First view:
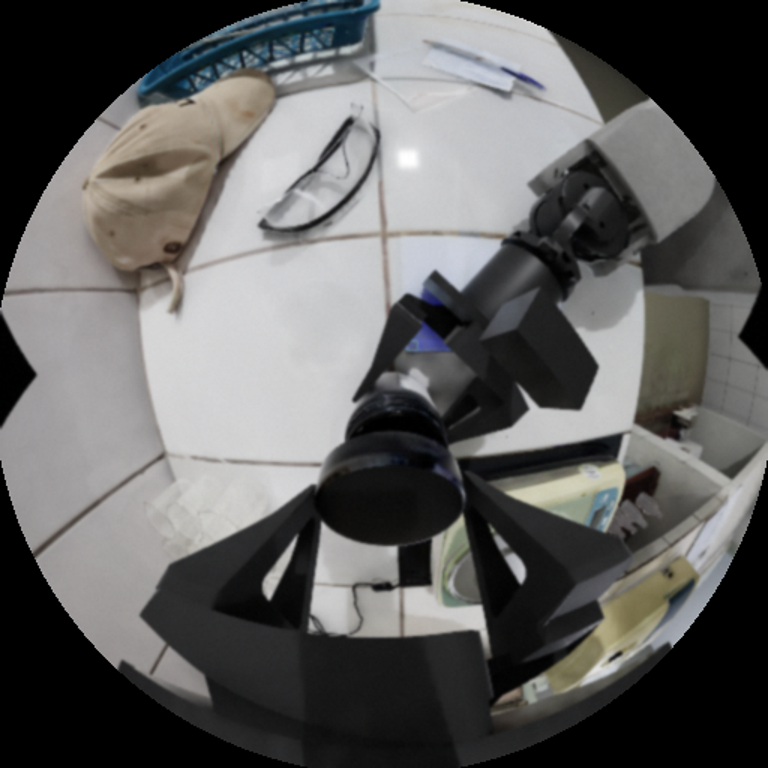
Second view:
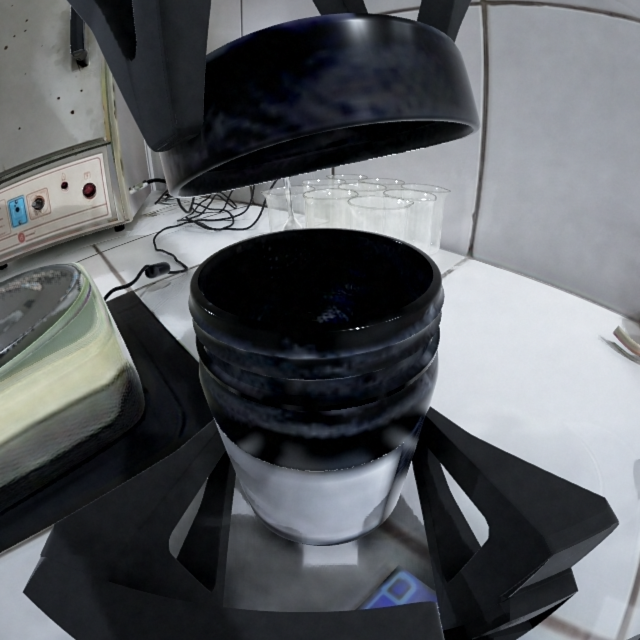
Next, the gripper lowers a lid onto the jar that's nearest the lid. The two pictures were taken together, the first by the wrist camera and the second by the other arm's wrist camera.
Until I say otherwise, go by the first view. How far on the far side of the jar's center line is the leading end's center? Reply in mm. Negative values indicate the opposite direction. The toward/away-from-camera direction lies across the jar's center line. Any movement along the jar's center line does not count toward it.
-0.6

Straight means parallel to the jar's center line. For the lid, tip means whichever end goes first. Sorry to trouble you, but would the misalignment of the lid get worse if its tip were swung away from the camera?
No

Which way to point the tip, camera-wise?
Away from the camera.

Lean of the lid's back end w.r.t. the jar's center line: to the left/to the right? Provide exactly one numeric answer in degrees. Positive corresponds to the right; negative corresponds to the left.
1

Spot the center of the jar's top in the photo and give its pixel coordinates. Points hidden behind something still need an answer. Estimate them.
(396, 461)

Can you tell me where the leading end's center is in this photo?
(389, 484)

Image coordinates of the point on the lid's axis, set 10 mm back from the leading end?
(390, 501)

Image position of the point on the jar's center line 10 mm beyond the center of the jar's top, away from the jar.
(396, 470)

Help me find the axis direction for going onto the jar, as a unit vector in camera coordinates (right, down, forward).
[0.02, -0.23, 0.97]

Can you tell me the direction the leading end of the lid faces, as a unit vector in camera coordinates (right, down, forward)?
[-0.01, -0.48, 0.88]

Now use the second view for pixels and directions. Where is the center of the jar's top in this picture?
(314, 261)

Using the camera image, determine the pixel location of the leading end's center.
(324, 158)

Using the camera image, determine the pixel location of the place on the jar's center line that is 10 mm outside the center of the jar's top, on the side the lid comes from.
(312, 219)

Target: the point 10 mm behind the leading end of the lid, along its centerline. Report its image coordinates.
(314, 115)

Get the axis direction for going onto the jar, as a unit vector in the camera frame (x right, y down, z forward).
[0.03, 0.84, 0.53]

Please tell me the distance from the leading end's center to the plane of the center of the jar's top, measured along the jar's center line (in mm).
23.1

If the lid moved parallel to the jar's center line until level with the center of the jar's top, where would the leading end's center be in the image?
(327, 257)

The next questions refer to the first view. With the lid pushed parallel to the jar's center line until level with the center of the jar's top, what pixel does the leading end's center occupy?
(389, 460)
